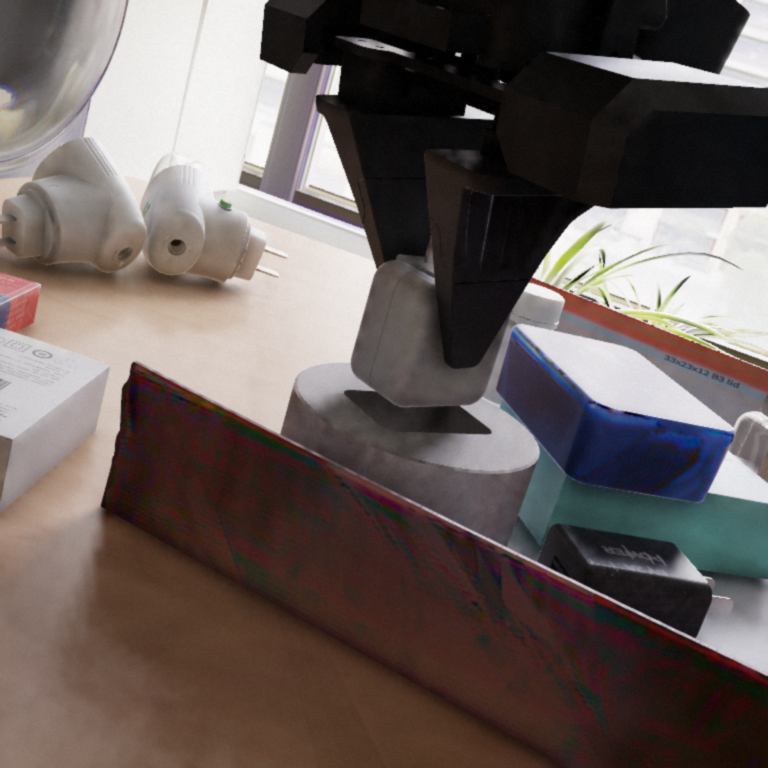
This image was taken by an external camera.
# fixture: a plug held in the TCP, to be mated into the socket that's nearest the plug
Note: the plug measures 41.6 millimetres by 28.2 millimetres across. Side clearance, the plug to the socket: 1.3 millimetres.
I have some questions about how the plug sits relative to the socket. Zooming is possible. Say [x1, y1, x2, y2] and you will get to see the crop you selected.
[310, 270, 600, 560]
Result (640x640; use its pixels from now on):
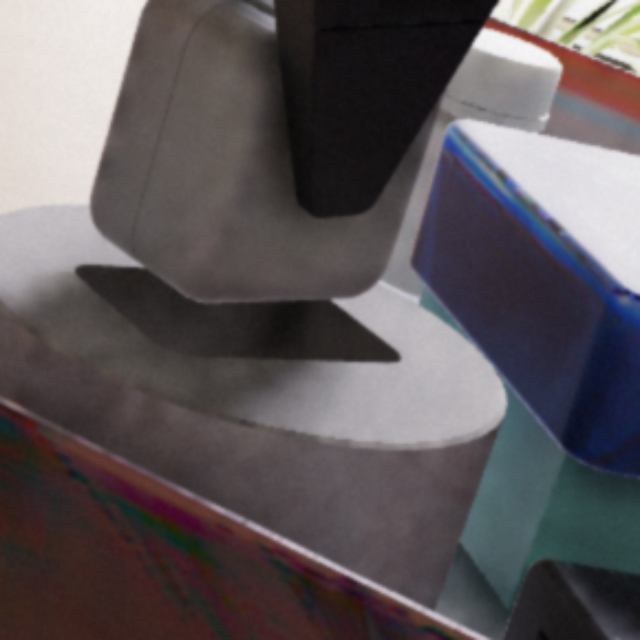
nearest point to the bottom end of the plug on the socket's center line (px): x=245, y=292
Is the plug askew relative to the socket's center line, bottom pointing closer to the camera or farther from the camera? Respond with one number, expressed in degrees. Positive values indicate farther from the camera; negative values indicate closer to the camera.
1
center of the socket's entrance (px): x=238, y=313
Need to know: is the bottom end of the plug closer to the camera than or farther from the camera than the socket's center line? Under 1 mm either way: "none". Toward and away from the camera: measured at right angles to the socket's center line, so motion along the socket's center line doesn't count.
farther
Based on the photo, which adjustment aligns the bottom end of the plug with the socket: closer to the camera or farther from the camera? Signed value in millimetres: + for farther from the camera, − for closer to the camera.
-7.5
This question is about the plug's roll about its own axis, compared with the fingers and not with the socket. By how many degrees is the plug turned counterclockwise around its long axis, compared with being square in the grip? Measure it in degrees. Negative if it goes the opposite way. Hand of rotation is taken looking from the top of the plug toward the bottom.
8
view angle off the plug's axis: 71 degrees
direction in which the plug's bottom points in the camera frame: [-0.27, 0.91, 0.32]
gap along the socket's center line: 3.4 mm
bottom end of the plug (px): x=229, y=270
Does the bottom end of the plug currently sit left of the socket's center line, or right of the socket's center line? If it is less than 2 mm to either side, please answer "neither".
left
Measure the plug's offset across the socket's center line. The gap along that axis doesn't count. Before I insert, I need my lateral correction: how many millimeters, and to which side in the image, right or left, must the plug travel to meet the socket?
3.3 mm, right
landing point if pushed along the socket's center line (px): x=222, y=291
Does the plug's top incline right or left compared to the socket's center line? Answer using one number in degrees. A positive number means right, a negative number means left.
0
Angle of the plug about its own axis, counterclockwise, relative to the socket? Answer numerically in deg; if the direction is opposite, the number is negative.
7
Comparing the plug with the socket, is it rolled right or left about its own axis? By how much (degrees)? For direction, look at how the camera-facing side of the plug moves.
7 degrees right
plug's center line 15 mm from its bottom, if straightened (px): x=257, y=178
